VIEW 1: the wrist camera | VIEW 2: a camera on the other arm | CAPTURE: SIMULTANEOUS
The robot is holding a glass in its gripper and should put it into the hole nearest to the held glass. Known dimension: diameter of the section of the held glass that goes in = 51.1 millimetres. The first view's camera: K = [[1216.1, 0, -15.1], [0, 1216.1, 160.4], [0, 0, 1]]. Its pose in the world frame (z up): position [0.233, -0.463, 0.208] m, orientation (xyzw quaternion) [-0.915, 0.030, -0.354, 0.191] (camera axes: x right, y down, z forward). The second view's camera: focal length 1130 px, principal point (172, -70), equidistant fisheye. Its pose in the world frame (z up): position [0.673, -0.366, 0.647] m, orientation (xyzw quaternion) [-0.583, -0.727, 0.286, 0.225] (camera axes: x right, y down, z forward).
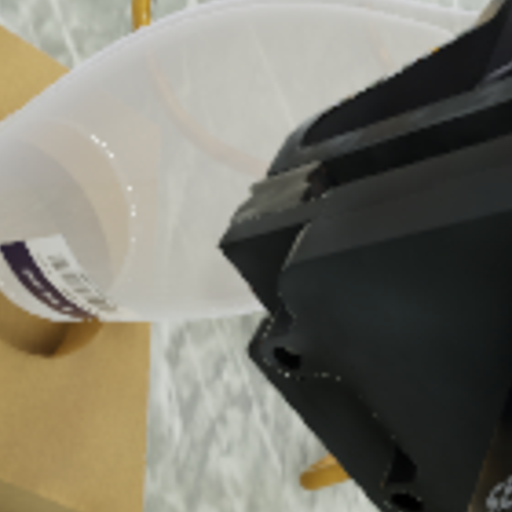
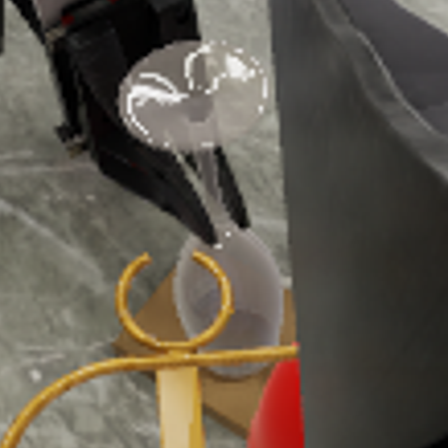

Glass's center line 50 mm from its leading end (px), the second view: (230, 296)
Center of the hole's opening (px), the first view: (28, 243)
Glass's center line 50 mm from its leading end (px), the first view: (208, 162)
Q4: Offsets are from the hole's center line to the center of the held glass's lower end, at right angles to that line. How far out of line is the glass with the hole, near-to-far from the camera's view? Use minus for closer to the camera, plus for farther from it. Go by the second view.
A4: -2.6 mm
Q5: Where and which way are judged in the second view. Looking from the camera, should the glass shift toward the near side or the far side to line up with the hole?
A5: Far side
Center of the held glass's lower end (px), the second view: (237, 341)
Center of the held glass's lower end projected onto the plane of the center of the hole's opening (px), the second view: (237, 346)
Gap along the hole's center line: 7.3 mm
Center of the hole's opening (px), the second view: (230, 341)
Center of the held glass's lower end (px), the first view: (53, 214)
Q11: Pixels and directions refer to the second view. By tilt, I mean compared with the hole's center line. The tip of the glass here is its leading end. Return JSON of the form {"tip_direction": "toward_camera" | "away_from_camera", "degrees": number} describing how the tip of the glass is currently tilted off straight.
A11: {"tip_direction": "toward_camera", "degrees": 8}
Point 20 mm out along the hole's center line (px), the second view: (231, 328)
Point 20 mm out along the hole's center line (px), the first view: (89, 213)
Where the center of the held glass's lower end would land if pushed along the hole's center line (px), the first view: (31, 225)
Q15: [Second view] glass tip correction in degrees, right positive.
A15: -8
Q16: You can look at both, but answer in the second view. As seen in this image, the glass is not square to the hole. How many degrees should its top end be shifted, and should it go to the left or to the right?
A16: 8 degrees, to the right
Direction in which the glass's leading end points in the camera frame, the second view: [0.12, 0.78, 0.62]
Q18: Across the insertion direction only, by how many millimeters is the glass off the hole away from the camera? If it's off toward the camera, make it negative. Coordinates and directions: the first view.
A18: +3.6 mm
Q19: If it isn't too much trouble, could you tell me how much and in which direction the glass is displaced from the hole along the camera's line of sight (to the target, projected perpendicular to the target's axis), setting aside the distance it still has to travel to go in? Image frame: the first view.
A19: 3.6 mm away from the camera
